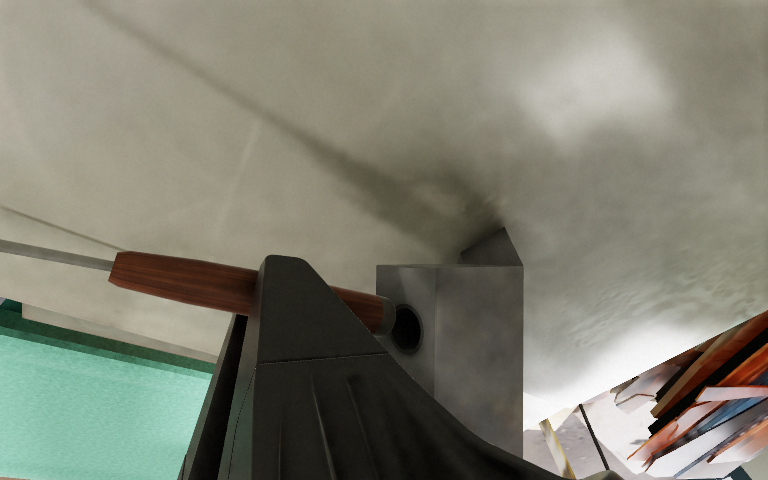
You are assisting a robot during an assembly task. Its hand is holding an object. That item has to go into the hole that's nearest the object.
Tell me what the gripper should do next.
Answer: Tilt the object's rear end 14° toward the bottom of the picture, pivoting on its leading end. Shift the object 4.1 mm toward the bottom of the picture and 3.0 mm nearer to the camera. Then push it straight in.
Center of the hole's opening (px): (405, 329)
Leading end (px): (386, 317)
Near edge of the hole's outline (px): (420, 327)
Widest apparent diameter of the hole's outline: 43 px
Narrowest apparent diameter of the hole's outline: 29 px
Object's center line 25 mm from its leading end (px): (313, 304)
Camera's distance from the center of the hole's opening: 11.7 cm
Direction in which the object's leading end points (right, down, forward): [0.78, 0.26, 0.56]
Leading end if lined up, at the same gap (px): (395, 330)
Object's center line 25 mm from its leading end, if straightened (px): (314, 327)
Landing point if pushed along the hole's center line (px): (396, 316)
